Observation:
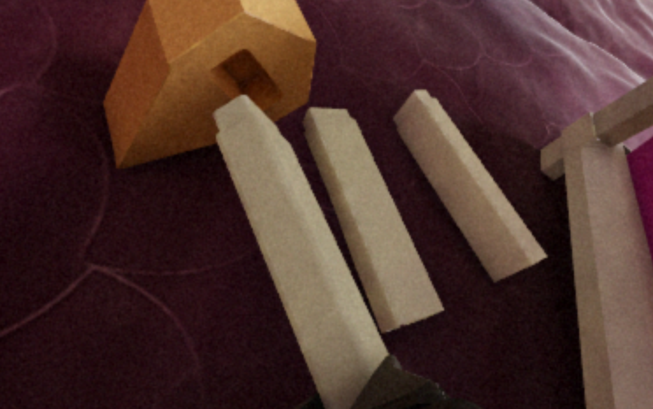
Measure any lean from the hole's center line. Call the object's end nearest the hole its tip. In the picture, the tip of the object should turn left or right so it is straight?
right
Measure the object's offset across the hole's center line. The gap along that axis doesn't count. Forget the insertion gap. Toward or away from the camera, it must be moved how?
Away from the camera
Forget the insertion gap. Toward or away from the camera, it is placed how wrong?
Too much toward the camera
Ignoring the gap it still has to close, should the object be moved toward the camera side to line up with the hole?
No
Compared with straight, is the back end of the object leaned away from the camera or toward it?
Away from the camera
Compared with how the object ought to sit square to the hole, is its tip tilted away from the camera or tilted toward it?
Toward it
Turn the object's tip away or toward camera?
away
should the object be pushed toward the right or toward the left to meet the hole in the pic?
toward the right
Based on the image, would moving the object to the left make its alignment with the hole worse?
Yes
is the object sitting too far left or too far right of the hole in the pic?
too far left
